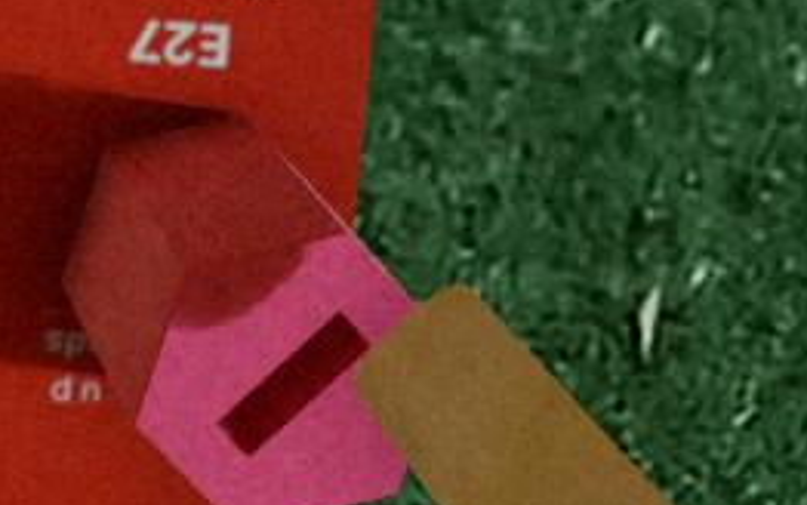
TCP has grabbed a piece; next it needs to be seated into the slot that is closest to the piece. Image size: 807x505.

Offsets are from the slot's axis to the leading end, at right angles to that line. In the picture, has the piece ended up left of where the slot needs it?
No
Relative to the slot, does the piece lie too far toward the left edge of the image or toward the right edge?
It lies too far toward the right edge.
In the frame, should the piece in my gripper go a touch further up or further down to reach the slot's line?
down
